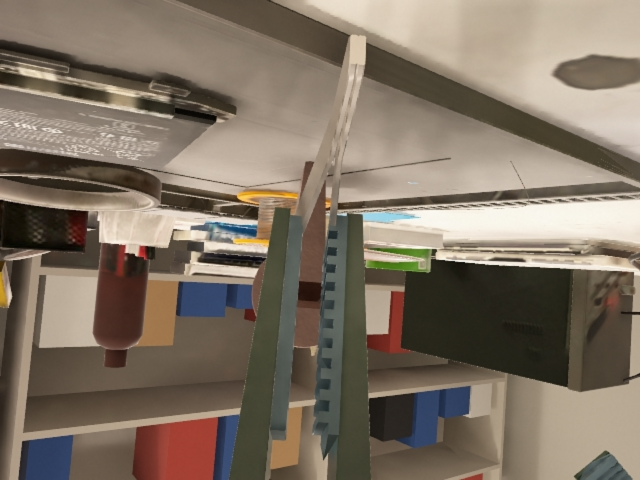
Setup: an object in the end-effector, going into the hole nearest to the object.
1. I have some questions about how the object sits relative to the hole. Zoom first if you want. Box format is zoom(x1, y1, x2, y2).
zoom(210, 200, 390, 380)
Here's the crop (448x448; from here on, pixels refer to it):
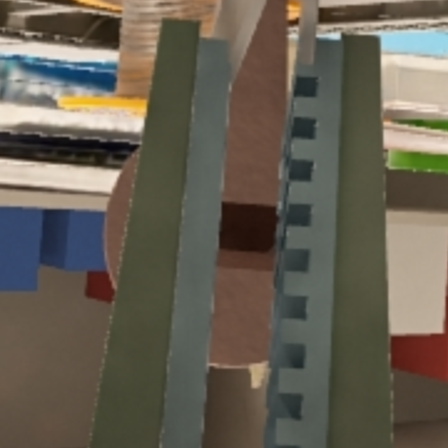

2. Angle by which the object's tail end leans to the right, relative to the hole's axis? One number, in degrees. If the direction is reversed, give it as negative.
1

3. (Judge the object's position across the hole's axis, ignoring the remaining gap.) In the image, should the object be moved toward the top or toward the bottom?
Bottom

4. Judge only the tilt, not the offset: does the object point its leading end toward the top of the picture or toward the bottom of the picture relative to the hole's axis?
Down

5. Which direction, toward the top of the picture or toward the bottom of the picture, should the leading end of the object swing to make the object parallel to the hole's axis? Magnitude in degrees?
Up, 16 degrees

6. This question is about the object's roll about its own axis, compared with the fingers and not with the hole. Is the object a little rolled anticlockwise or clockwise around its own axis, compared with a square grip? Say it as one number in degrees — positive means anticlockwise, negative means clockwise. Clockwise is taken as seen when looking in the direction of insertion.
1

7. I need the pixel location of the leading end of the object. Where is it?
(225, 218)

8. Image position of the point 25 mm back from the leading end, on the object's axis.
(236, 175)

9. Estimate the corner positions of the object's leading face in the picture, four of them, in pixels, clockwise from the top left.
(161, 210), (289, 220), (289, 225), (161, 216)

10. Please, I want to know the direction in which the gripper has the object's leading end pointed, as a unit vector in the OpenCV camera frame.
[-0.09, 0.31, 0.95]

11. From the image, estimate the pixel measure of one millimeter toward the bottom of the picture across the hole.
6.7

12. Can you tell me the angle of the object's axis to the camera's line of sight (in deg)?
13 degrees

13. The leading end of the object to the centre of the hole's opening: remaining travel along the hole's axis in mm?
Can't tell exactly from nearly end-on: roughly 0 to 12 mm. A side view would help.

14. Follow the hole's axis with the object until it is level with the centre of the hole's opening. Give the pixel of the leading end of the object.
(224, 217)

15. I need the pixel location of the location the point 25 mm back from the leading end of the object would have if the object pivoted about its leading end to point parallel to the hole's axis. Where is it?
(233, 227)
